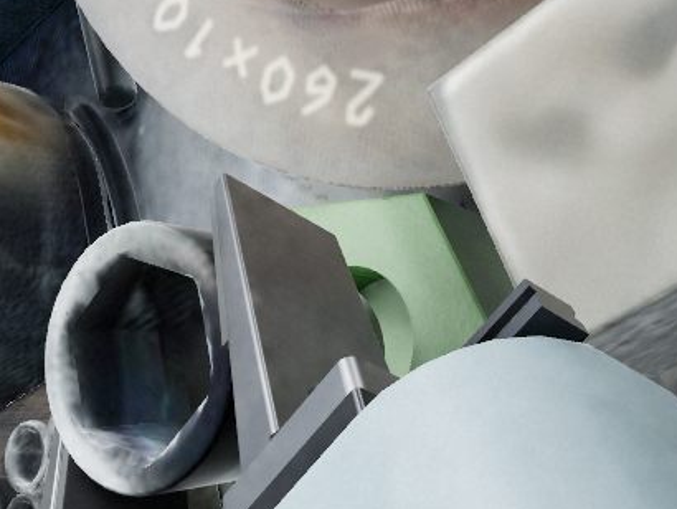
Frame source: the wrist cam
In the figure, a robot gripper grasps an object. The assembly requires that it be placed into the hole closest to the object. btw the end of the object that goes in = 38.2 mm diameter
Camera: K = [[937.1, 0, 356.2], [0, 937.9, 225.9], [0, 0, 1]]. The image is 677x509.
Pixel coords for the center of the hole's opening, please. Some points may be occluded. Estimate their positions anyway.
(346, 344)

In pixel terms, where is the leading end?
(321, 355)

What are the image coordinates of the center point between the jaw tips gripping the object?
(195, 317)

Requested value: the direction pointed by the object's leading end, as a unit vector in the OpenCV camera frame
[0.55, 0.11, 0.83]

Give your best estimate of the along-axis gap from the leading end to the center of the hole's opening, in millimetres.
17 mm

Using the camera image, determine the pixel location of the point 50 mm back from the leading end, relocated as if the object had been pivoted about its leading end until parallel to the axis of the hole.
(174, 338)

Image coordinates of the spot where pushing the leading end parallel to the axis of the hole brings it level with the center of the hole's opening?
(361, 359)

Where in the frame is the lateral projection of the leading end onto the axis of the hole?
(306, 339)

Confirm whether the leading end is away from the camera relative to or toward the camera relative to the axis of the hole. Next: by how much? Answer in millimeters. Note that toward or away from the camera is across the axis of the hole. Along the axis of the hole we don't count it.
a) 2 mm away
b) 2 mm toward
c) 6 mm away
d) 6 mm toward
d

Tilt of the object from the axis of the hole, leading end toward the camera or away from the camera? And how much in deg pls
away, 3.4°

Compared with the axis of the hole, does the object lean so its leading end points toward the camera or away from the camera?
away

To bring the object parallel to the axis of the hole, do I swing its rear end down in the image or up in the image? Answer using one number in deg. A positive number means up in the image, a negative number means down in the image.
3.8

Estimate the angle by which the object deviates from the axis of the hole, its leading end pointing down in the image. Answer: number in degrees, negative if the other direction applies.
-3.8

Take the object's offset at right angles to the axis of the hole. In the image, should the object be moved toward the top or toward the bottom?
Top

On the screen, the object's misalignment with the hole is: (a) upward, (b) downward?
(b) downward

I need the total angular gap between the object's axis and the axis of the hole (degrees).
5.0°
